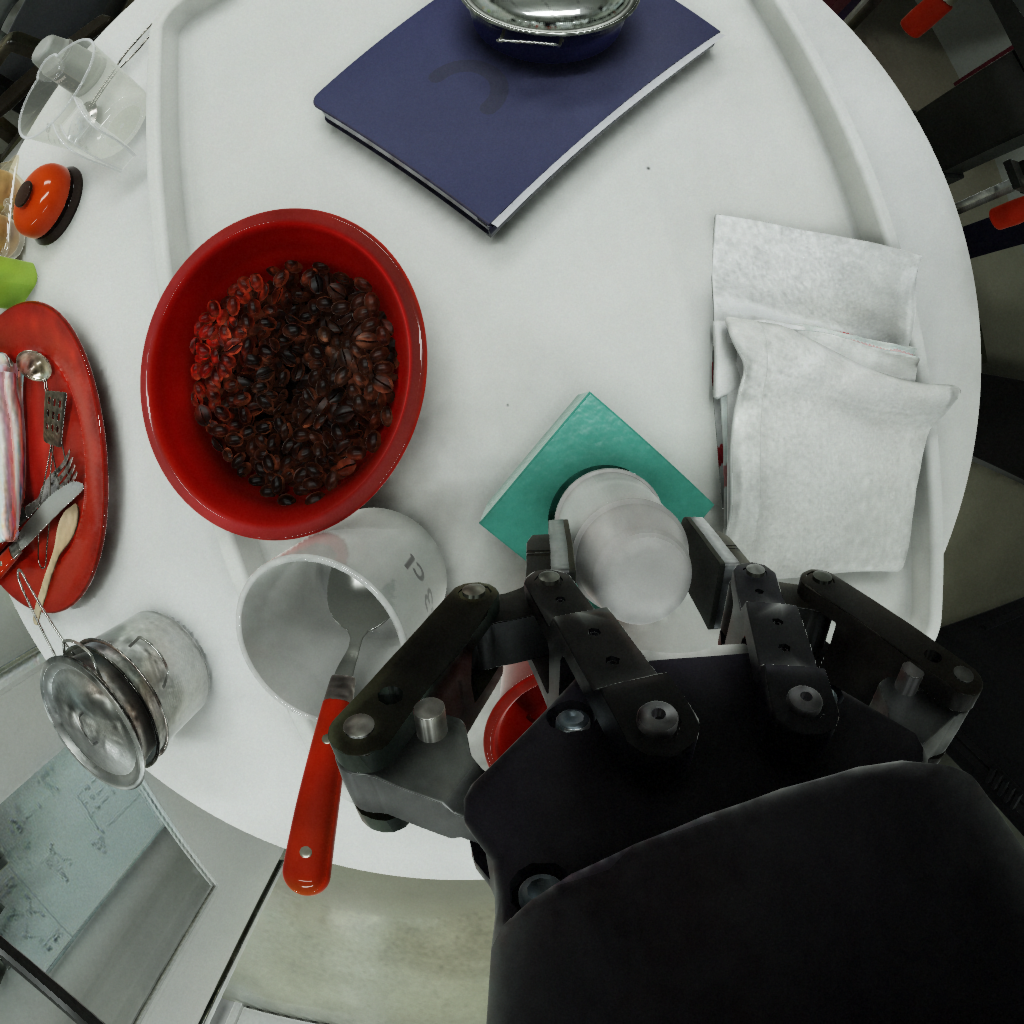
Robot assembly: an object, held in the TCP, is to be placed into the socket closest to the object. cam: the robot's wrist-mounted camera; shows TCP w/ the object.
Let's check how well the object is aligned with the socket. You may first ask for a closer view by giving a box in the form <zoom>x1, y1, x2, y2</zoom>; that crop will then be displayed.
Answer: <zoom>490, 360, 710, 580</zoom>
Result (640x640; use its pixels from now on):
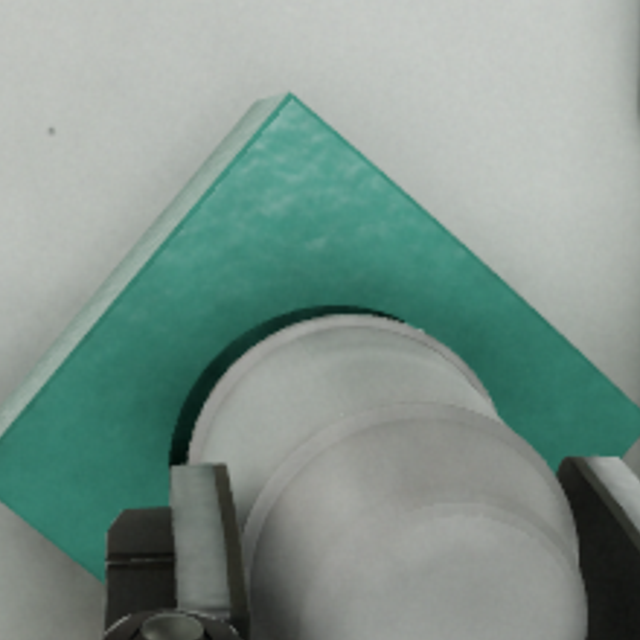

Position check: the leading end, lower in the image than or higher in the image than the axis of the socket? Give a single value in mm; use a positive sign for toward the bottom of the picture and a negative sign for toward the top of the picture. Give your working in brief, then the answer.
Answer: Leading end at [347, 474], socket at [332, 469]
Gap along the axis ≈ 20.6 mm
Pushed straight in, it lands at [326, 444]
Its miss has a component of 24.9 px toward the top of the picture
Scale that way ≈ 6.31 px/mm
Offset = 24.9 / 6.31 = 3.9 mm
Answer: -3.9

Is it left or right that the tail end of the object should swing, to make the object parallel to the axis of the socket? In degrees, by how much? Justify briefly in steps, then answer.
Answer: Leading end at [347, 474]
50 mm back along its center line: [412, 578]
If it were straight, that would be at [419, 577]
The difference has a component of 7.2 px left
At about 8.95 px/mm, that's 7.2 / 8.95 = 0.8 mm
Its tail end leans asin(0.8 / 50) = 1° that way, so its leading end points right
Answer: 1 degree right

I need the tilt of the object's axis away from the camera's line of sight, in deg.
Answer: 16
